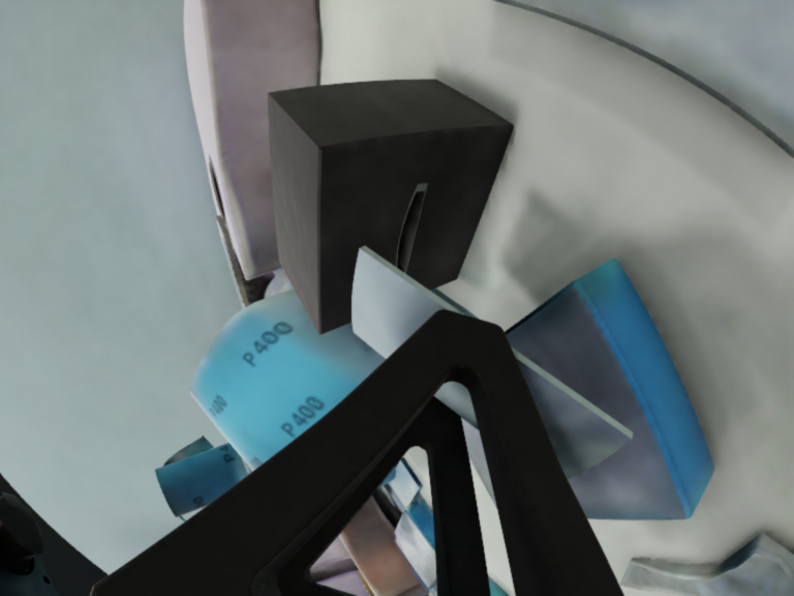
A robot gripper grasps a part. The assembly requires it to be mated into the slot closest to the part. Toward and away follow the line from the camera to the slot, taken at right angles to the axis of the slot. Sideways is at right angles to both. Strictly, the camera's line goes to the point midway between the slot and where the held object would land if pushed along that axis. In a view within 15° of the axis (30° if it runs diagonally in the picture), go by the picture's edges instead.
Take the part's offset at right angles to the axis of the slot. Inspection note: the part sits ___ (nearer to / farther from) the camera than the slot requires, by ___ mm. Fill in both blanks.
Nearer to, 15 mm
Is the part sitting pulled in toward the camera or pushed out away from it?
Pulled in toward the camera, 15 mm.
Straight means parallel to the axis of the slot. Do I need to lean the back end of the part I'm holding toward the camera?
Yes.
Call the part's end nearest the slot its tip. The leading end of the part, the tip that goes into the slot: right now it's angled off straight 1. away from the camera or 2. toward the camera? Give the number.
2
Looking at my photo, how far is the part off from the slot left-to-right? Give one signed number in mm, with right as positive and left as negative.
-23 mm
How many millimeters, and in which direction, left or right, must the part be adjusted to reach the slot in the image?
23 mm, right
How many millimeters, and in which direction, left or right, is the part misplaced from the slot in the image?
23 mm, left
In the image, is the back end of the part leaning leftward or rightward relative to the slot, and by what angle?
Rightward, 16.0°
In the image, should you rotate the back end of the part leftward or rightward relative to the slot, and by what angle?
Leftward, 16.0°
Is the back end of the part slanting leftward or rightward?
It slants rightward.
